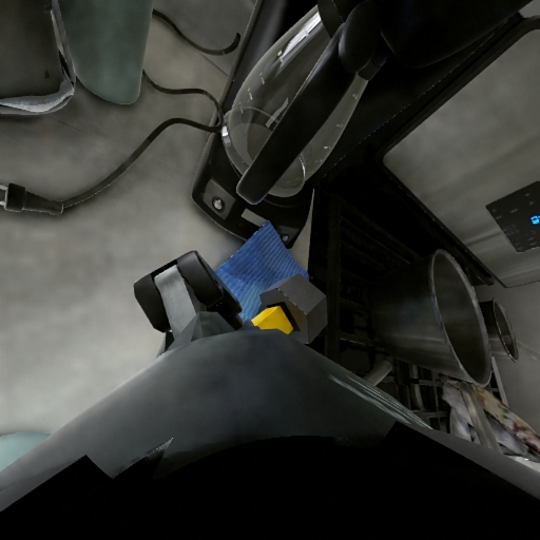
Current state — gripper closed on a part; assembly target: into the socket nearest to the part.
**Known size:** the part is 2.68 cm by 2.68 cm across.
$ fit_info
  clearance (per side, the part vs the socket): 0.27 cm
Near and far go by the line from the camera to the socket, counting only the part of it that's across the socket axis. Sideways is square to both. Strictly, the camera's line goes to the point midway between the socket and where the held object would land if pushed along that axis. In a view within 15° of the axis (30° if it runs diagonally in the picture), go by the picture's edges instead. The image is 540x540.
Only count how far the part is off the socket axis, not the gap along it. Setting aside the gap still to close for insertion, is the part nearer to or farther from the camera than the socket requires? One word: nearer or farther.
farther
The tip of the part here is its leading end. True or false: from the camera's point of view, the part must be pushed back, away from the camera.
False
